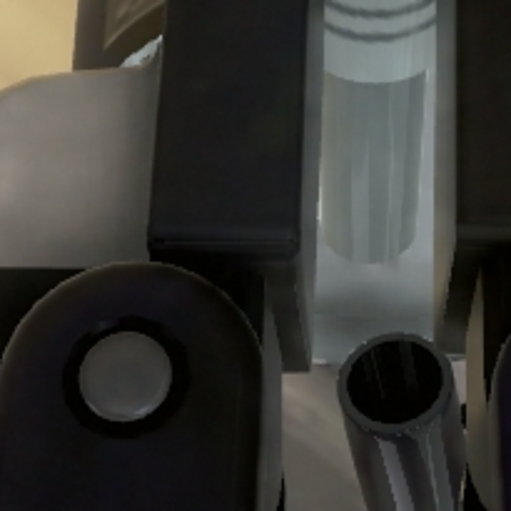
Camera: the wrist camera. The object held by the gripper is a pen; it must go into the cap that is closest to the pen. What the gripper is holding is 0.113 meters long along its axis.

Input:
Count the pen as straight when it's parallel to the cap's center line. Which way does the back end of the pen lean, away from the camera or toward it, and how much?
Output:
Toward the camera, 5 degrees.
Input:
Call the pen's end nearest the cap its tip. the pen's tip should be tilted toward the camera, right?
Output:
yes
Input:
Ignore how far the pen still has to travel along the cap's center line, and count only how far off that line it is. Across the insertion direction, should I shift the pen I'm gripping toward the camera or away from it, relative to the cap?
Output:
I should shift it away from the camera.
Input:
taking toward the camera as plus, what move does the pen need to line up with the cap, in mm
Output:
-3.1 mm
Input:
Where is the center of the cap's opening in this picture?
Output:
[394, 380]
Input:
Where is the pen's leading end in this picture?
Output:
[368, 222]
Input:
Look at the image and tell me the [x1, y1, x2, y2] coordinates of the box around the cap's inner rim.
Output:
[347, 339, 442, 423]
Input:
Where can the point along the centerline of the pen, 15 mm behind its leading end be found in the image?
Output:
[371, 118]
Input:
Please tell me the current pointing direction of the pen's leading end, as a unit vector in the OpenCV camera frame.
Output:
[-0.02, 0.68, 0.74]
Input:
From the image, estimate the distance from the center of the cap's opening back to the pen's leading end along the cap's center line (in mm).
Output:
30.6
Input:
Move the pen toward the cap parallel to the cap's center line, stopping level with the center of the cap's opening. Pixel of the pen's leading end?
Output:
[407, 403]
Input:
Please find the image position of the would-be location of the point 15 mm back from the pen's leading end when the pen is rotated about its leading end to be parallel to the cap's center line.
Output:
[345, 111]
